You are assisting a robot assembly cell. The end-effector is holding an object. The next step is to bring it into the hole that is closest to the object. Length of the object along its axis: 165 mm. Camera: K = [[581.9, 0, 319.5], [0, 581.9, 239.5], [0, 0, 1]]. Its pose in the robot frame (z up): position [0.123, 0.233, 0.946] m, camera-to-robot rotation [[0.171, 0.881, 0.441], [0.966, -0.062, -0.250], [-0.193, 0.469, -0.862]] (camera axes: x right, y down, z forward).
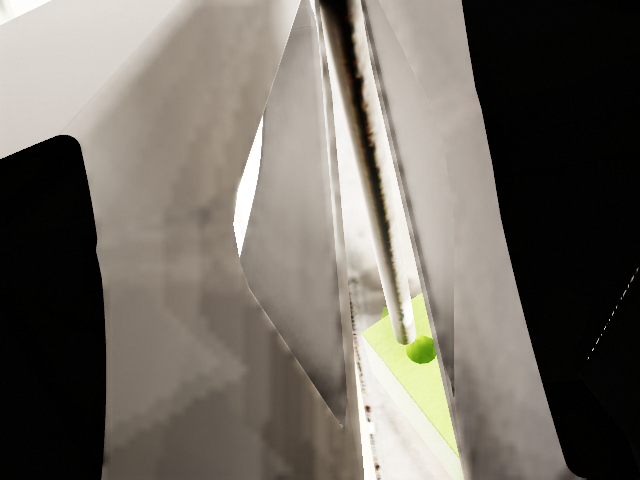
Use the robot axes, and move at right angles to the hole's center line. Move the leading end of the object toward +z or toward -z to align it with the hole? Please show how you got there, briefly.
Move to the right ≈ 4.5 mm, along [-0.02, 0.99, -0.14]
Move away from the viewer ≈ -1.5 mm, along [-0.43, -0.14, -0.89]
z: 4.5 × -0.14 + -1.5 × -0.89 = 0.7 mm
So: +z
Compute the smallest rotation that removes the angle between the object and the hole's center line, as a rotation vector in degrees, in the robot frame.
[0, -6, 0]
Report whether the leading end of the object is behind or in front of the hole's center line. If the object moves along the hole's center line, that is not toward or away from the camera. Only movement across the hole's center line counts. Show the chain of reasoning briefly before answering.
Leading end at [405, 335], hole at [421, 349]
Gap along the axis ≈ 8.5 mm
Pushed straight in, it lands at [407, 347]
Its miss has a component of 4.2 px away from the viewer
Scale that way ≈ 2.76 px/mm
Offset = 4.2 / 2.76 = 1.5 mm
So: Behind
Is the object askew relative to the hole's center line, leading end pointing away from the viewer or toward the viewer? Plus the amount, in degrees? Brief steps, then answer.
If it were straight, the object would be seen about 28° from end-on
It's seen about 22° from end-on
Its back end leans 28 - 22 = 6° toward the viewer, so its leading end points away from the viewer
So: Away, 6°
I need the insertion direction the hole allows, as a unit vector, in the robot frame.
[0.90, -0.05, -0.43]
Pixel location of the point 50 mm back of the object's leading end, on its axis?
[390, 258]
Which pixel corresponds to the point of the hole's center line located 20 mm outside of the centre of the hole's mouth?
[418, 319]
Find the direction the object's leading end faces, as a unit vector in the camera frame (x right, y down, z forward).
[0.20, 0.52, 0.83]
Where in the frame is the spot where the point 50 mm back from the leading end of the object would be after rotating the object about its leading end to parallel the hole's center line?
[390, 241]
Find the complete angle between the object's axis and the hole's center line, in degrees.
6°
